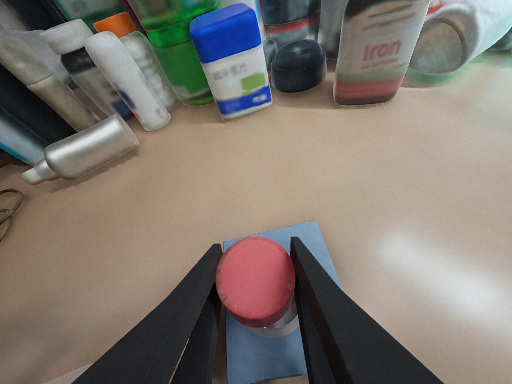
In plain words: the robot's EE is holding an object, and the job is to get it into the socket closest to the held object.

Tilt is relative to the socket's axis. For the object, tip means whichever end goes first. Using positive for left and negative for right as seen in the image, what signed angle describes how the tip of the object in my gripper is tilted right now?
8.7°

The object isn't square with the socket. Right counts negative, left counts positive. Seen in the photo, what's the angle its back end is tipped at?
-8.7°

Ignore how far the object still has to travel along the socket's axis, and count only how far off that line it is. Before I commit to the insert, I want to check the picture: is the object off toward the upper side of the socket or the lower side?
It's off toward the lower side in the picture.

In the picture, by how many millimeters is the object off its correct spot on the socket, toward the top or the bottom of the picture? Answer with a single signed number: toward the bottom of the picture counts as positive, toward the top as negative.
+1.0 mm

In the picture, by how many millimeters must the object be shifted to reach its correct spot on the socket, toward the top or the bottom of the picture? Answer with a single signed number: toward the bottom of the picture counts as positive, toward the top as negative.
-1.0 mm

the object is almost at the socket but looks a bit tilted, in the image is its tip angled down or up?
its tip is angled down.

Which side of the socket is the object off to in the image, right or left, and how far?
Left, 3.2 mm

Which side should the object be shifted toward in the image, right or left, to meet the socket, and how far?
Right, 3.2 mm

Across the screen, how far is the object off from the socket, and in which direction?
3.2 mm to the left
